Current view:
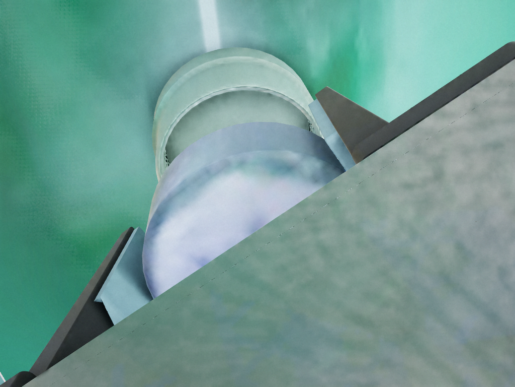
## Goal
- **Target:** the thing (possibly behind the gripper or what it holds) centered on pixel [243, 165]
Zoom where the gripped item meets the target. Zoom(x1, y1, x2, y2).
zoom(90, 30, 410, 350)
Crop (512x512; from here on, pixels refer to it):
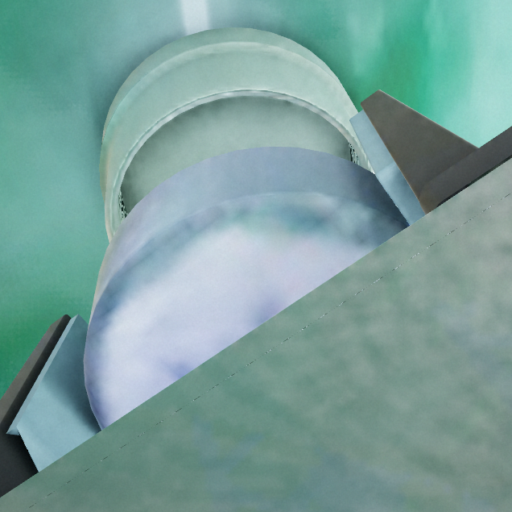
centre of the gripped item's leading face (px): (269, 307)
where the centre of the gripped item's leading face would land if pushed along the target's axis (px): (252, 227)
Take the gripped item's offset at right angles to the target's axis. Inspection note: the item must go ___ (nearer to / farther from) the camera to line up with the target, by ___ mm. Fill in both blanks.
Nearer to, 3.0 mm
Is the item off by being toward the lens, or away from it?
Away from the lens, 3.0 mm.
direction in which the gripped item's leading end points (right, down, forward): [-0.09, -0.49, 0.87]
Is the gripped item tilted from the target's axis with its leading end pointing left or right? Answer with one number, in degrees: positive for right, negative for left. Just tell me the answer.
+1
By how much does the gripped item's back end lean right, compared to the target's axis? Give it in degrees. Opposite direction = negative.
-1
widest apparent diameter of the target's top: 278 px
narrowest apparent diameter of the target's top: 240 px
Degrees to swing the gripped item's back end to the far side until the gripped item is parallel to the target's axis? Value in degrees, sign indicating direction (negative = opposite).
+4
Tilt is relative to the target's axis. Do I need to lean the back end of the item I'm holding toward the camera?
No.
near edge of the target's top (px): (216, 85)
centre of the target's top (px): (245, 216)
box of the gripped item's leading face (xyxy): [96, 146, 437, 437]
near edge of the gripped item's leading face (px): (236, 150)
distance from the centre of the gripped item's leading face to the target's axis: 3.1 mm
